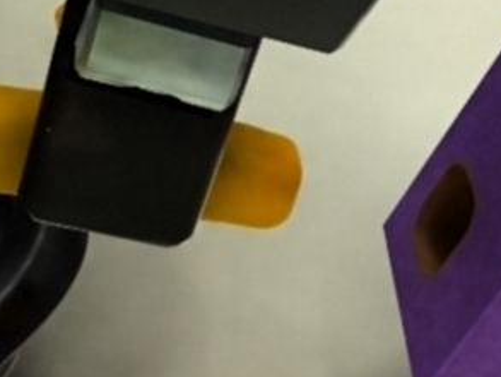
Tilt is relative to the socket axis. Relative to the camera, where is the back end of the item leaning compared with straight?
Away from the camera

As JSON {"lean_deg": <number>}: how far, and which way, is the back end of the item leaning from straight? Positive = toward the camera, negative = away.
{"lean_deg": -8}

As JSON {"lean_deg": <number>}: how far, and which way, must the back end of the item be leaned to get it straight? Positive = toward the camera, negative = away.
{"lean_deg": 8}

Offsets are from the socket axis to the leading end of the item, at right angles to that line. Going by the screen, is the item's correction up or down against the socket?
The correction is up on the screen.

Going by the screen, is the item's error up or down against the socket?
The error is down on the screen.

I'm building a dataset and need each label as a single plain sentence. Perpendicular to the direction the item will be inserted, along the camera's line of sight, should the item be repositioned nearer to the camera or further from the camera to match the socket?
It should be repositioned nearer to the camera.

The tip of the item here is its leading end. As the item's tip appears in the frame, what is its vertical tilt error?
Tip tilted up

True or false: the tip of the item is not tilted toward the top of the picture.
False

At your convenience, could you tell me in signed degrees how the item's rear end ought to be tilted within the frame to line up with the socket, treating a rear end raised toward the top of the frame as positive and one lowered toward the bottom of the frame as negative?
+12°
